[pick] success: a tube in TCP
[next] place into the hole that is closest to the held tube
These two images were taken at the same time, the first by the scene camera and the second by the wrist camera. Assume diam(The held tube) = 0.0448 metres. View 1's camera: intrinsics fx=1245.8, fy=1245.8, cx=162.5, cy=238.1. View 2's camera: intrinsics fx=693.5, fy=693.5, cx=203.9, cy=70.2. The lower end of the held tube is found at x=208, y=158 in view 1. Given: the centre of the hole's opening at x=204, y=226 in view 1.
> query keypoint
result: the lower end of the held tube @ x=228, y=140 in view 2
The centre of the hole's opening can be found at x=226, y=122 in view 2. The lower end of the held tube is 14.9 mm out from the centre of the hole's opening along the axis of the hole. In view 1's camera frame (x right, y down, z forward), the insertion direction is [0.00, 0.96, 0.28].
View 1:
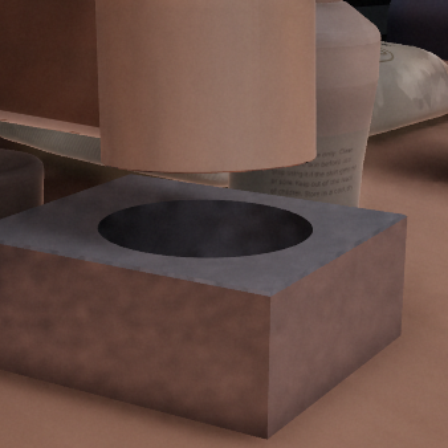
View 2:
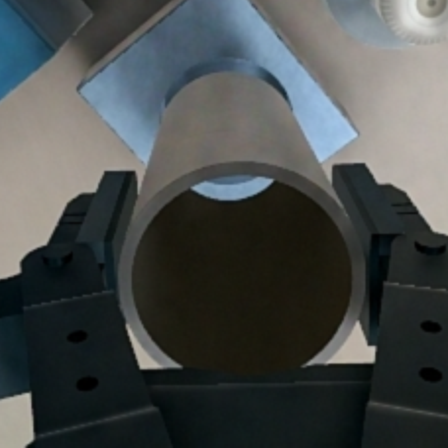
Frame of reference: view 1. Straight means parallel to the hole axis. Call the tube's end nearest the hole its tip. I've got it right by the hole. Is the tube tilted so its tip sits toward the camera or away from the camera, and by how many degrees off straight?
Tip toward the camera, 5.4°

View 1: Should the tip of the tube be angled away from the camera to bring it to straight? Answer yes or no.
yes

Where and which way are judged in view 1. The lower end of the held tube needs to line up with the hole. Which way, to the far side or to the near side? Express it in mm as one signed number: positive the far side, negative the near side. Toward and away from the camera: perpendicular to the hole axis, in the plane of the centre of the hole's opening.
0.7
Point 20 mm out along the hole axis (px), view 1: x=205, y=134
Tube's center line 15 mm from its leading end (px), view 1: x=206, y=86
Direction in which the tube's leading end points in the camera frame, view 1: [0.03, 0.98, 0.19]
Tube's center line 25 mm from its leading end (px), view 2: x=230, y=163
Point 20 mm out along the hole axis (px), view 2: x=227, y=143
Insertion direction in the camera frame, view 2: [0.01, -0.26, 0.97]
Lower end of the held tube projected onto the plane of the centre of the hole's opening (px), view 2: x=227, y=125
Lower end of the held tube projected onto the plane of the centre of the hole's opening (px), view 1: x=207, y=227

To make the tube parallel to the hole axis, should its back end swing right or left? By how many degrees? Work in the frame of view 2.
0.6° left

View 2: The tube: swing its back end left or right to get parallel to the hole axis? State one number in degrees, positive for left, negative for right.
0.6
